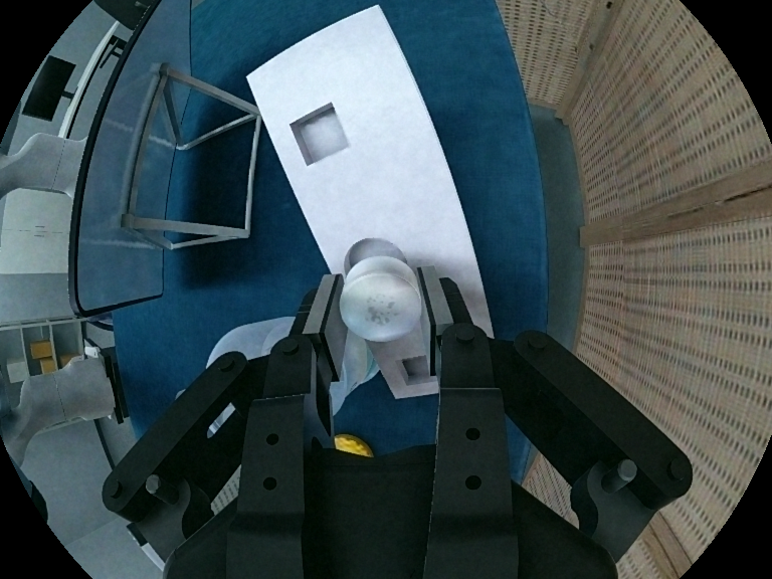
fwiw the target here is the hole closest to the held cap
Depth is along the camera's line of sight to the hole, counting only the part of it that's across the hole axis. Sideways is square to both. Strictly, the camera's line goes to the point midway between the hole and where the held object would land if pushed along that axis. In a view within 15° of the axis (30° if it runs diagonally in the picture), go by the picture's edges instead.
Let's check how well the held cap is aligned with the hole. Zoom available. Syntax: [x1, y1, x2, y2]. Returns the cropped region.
[300, 150, 500, 350]
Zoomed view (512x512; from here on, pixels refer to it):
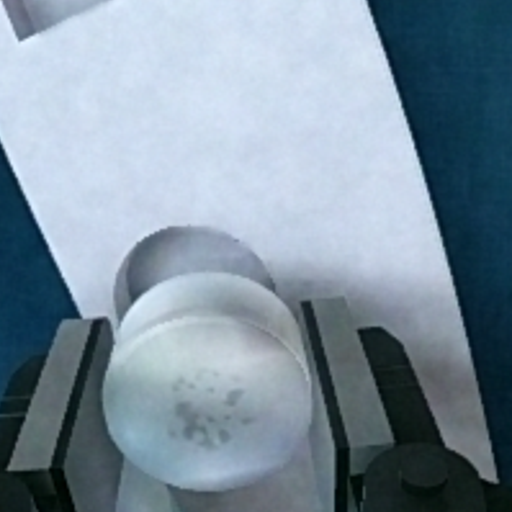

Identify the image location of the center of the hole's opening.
(194, 305)

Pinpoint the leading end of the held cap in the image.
(209, 359)

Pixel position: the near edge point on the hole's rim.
(225, 233)

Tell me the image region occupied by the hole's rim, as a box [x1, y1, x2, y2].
[114, 225, 278, 378]

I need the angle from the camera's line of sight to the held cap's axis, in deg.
29°

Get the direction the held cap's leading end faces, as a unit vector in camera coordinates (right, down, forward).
[0.01, -0.48, 0.88]

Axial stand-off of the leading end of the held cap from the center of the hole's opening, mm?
26 mm

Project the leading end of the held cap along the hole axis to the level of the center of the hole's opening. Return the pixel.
(235, 294)

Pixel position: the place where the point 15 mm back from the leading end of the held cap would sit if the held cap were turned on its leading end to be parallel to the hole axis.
(189, 410)

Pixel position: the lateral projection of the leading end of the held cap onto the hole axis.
(161, 371)

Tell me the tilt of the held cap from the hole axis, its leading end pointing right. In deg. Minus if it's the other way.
-9

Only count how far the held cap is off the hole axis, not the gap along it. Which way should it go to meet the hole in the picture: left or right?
Left

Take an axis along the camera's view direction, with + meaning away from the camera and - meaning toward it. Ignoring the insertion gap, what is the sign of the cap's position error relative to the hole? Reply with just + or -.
-

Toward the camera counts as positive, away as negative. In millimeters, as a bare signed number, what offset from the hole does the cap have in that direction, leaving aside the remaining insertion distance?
6

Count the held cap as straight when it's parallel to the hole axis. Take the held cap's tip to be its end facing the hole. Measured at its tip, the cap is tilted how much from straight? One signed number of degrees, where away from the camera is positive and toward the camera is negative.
+4°

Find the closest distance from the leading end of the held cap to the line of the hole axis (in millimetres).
8 mm
